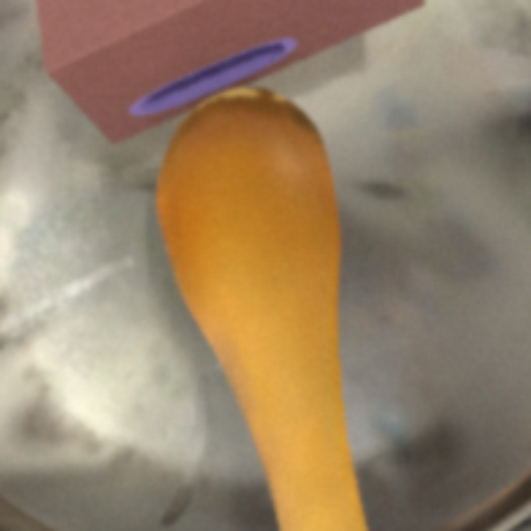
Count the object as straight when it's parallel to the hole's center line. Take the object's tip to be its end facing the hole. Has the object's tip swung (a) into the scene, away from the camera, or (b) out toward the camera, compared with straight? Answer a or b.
a
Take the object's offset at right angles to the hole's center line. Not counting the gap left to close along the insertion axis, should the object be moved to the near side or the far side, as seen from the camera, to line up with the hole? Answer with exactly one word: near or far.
near
